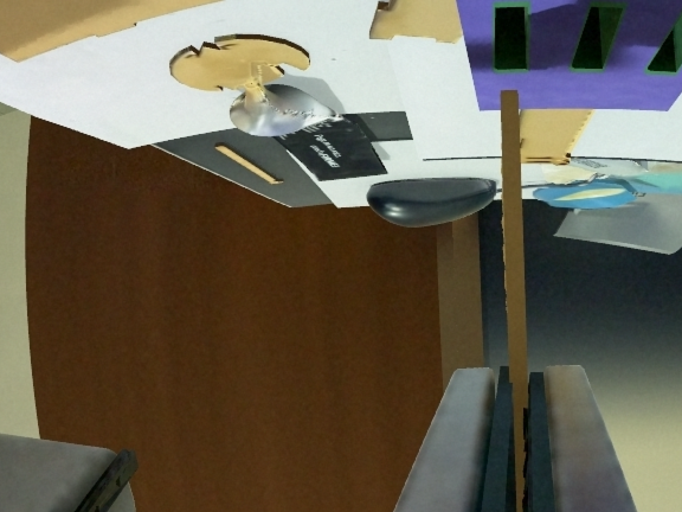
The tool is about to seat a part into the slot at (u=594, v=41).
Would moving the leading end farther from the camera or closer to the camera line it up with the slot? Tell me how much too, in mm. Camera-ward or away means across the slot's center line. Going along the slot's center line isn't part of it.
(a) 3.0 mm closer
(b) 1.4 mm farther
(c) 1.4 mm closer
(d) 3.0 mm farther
a

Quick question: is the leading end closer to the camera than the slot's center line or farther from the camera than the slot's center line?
Farther

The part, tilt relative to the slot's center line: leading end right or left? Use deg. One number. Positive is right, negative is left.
0

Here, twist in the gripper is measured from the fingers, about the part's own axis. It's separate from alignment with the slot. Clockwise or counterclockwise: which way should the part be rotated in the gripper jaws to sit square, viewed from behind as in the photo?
Counterclockwise
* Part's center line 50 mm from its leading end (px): (519, 419)
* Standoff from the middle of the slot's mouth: 8.8 mm
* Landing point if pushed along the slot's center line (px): (507, 51)
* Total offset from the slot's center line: 13.7 mm
